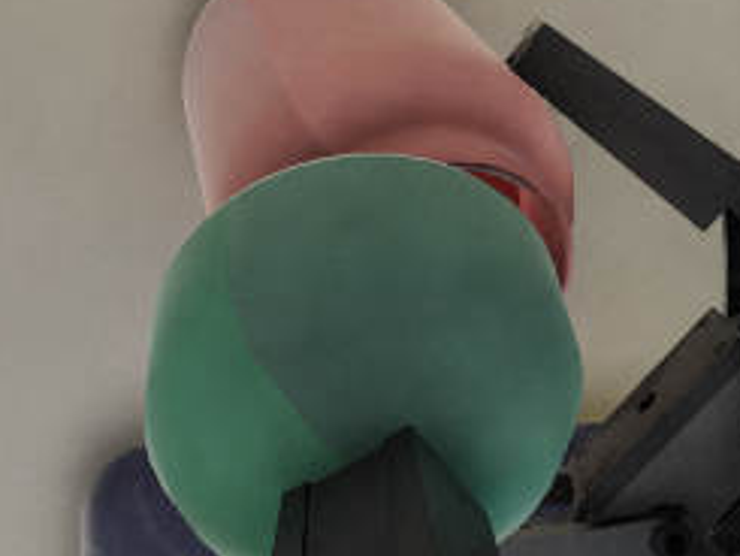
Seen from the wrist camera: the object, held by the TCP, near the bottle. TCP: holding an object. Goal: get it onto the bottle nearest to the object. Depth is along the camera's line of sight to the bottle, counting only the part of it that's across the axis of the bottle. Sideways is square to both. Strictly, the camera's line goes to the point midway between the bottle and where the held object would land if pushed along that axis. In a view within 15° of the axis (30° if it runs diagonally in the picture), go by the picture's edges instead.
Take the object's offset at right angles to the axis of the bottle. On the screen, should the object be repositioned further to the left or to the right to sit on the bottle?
It should be repositioned further to the right.
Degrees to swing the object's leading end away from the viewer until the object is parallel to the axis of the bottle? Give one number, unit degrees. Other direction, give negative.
2
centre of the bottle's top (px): (435, 289)
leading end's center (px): (355, 321)
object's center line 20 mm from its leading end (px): (364, 396)
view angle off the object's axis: 38 deg
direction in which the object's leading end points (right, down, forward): [-0.11, -0.52, 0.85]
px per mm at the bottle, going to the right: 5.3
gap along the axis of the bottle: 6 mm
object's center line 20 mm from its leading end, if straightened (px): (381, 386)
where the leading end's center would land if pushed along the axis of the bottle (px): (348, 304)
